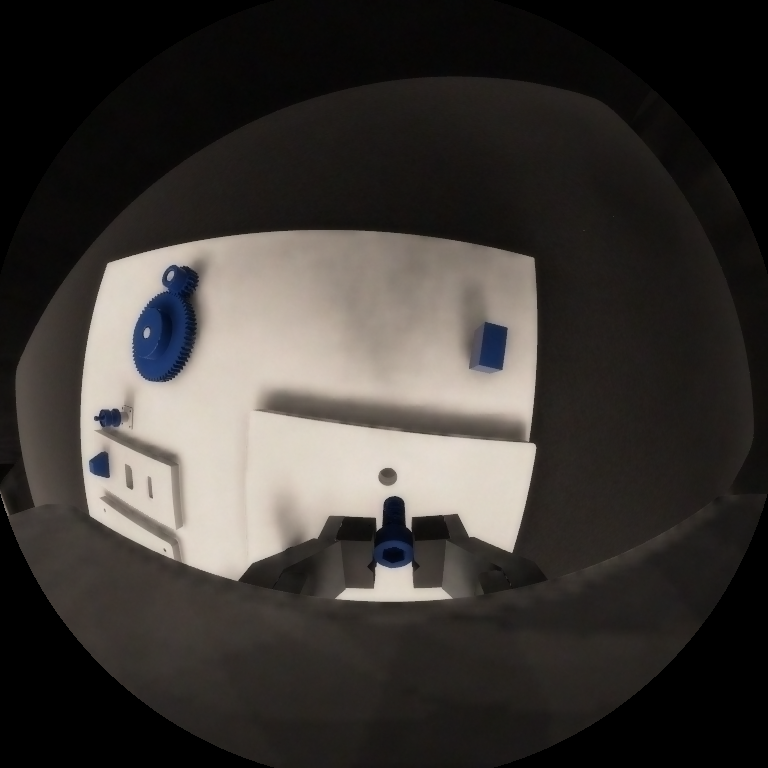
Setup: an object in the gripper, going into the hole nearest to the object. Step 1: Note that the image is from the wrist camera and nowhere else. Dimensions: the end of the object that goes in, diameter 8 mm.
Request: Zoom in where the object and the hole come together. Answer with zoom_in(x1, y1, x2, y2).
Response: zoom_in(330, 430, 470, 570)
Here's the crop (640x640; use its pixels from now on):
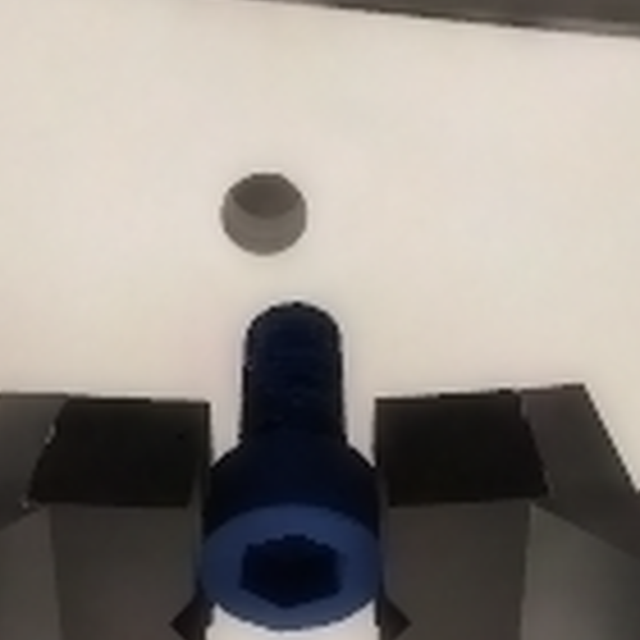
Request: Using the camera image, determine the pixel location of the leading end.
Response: [293, 337]
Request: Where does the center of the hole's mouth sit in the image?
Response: [264, 214]
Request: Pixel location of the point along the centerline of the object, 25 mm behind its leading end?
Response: [292, 539]
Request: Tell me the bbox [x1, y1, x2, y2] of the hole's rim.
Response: [221, 173, 306, 254]
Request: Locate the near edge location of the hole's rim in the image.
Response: [266, 173]
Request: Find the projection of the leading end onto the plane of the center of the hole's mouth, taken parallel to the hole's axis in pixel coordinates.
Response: [293, 238]
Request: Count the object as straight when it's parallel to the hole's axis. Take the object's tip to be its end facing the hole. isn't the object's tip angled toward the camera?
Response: yes
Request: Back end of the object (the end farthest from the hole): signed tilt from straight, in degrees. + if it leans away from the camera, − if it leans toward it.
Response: 13°
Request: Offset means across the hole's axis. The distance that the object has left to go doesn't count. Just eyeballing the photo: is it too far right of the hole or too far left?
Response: It's too far right.
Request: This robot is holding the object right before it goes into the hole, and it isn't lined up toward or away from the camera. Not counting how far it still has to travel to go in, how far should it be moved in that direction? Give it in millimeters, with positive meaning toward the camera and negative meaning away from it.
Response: +2.5 mm
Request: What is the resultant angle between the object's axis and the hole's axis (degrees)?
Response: 13°
